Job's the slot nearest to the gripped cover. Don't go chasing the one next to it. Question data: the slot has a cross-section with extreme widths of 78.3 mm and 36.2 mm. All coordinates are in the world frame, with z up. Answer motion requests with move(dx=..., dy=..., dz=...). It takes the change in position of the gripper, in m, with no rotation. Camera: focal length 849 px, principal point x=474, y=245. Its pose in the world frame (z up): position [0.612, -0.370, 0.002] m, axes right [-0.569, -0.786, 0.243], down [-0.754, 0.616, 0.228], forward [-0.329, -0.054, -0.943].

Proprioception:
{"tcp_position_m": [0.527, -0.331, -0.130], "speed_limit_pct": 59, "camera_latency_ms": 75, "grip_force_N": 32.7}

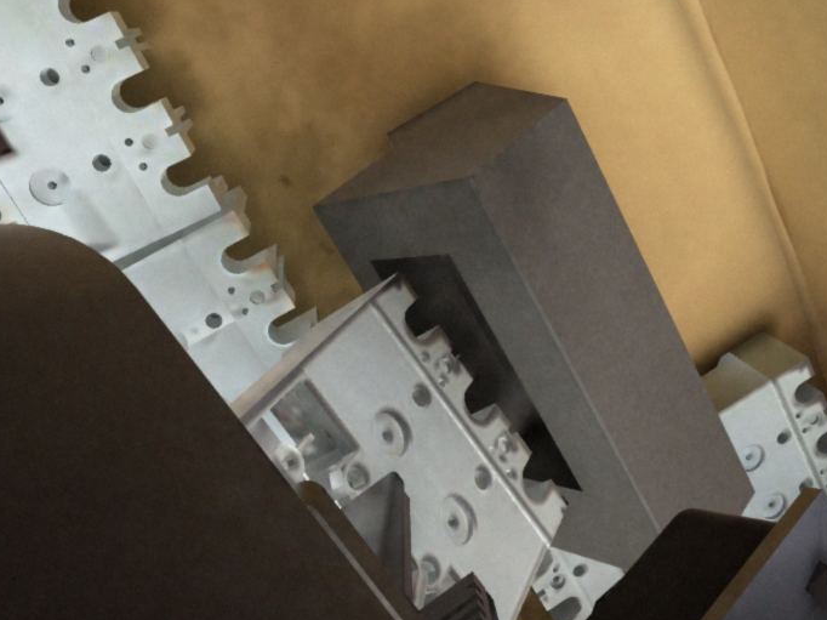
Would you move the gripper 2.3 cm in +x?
move(dx=0.023, dy=0.000, dz=0.000)
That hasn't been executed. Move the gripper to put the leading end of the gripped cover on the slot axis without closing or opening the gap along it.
move(dx=0.000, dy=0.000, dz=0.000)
